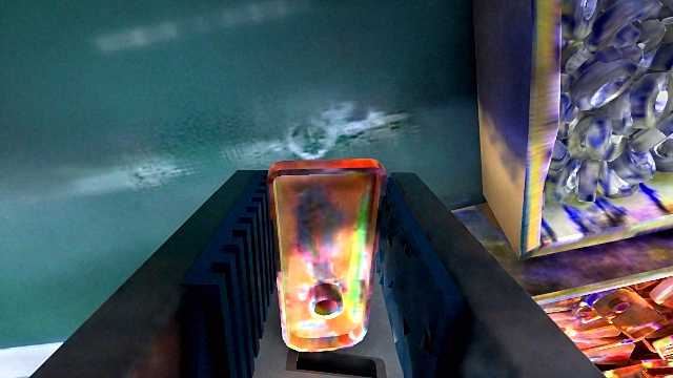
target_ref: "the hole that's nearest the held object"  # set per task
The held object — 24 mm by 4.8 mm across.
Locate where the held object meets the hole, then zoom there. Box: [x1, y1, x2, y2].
[150, 28, 500, 378]
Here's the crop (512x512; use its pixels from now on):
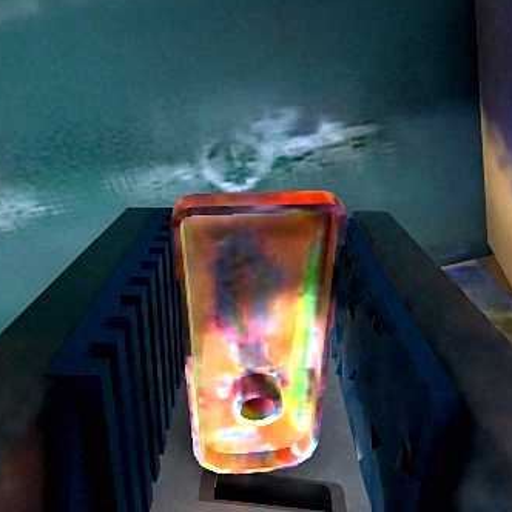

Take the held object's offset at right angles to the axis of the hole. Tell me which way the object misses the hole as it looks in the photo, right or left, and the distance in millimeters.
Left, 5.7 millimeters

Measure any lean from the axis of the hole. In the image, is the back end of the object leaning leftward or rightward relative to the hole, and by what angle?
Leftward, 9°

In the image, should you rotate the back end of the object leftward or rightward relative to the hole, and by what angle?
Rightward, 9°

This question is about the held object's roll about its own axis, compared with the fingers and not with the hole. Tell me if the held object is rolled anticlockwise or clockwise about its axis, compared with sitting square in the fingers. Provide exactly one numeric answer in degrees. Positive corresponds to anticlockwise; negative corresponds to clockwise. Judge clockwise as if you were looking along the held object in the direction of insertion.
5

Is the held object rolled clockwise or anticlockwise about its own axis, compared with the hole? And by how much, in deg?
Anticlockwise, 6°

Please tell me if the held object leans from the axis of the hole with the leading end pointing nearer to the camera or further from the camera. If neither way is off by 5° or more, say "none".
none

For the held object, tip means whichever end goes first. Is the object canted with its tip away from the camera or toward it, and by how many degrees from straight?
Tip away from the camera, 3°

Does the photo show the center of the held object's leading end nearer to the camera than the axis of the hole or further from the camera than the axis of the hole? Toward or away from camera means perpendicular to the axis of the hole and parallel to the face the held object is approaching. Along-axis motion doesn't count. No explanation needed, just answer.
Further

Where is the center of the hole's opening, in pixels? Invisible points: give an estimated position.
(273, 491)

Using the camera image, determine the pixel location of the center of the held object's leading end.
(255, 460)

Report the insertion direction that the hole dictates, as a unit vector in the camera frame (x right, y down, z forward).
[-0.20, 0.82, 0.53]

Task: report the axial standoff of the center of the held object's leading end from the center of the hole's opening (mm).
5.5 mm

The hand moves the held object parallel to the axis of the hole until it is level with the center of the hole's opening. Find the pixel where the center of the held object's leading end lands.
(250, 475)

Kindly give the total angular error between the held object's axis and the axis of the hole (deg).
10°
